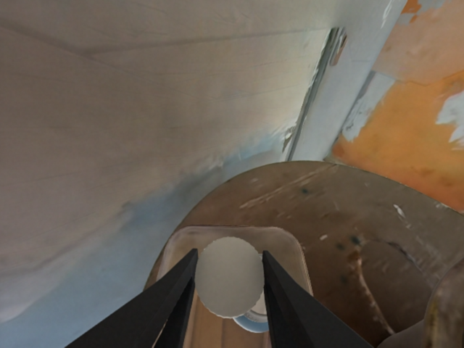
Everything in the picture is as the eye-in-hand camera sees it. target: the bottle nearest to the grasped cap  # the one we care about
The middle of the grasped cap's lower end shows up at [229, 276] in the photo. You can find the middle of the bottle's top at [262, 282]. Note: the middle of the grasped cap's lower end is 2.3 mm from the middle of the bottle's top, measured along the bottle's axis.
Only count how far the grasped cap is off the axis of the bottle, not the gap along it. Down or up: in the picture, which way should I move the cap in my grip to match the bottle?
down

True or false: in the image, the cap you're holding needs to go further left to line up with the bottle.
False

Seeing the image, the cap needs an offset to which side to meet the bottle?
The right

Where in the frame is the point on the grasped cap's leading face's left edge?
[197, 276]

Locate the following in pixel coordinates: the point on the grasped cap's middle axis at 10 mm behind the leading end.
[229, 272]

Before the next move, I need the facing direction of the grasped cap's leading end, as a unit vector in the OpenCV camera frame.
[-0.01, 0.67, 0.74]

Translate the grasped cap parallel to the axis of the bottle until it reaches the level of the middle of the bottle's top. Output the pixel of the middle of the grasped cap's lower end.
[229, 276]

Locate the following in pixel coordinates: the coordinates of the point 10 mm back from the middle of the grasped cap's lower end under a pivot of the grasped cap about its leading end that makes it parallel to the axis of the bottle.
[229, 272]
